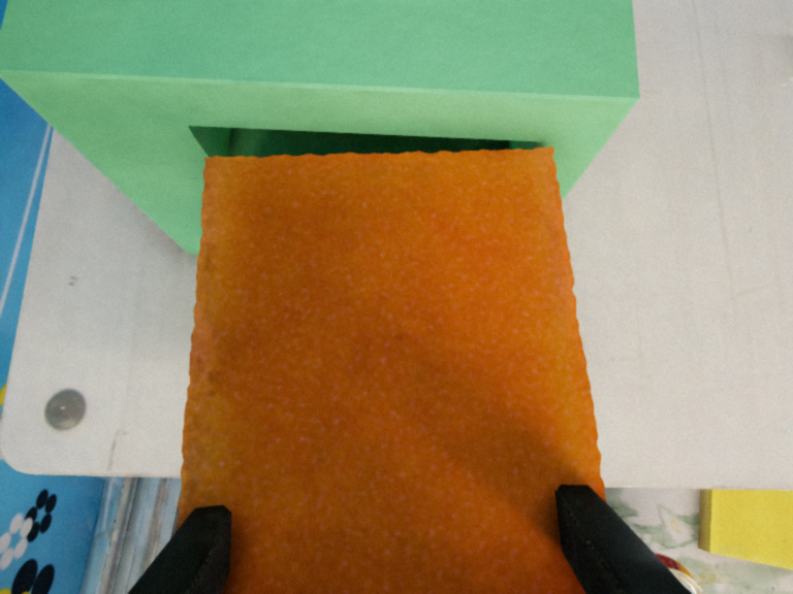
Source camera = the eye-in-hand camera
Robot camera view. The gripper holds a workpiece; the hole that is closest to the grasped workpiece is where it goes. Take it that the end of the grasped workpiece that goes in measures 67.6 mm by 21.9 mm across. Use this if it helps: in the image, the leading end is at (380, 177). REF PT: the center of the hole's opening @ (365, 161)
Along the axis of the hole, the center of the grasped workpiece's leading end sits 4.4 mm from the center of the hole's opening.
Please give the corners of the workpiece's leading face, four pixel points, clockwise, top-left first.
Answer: (204, 155), (553, 144), (527, 195), (234, 204)

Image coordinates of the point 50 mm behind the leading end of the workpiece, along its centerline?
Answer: (389, 419)

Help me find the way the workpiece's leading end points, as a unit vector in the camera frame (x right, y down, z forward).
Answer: [-0.04, -0.96, 0.28]

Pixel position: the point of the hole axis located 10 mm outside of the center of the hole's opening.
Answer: (362, 204)

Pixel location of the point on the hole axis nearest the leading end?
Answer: (364, 180)

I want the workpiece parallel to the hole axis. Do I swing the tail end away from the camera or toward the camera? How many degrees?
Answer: away, 2.2 degrees

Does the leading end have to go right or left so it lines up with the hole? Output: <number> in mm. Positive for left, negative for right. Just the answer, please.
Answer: 3.5

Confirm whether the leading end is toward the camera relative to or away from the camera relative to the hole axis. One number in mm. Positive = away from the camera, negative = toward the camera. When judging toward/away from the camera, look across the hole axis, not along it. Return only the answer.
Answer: -2.1

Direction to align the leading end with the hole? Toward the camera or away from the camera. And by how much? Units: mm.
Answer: away, 2.1 mm

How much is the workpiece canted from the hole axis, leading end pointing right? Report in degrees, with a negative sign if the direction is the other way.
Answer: -4.3

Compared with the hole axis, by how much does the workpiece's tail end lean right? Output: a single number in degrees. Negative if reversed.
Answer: 4.3
